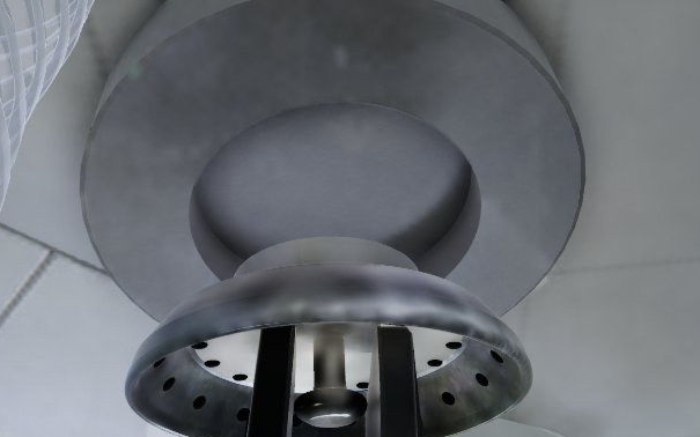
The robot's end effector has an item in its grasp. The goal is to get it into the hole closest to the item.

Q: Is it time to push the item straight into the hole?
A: Not yet. Tilt the item's back end 15.5 deg nearer to the camera, pivoting on its leading end. Shift the item 3 mm to the right and 8 mm further from the camera. Then push it straight in.

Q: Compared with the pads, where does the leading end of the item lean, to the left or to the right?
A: Left
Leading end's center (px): (326, 282)
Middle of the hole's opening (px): (336, 224)
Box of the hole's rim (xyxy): [188, 101, 481, 318]
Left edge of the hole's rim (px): (191, 232)
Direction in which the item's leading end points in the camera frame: [-0.04, -0.85, 0.52]
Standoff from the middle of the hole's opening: 28 mm
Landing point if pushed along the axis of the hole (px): (322, 199)
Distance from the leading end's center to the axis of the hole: 9 mm
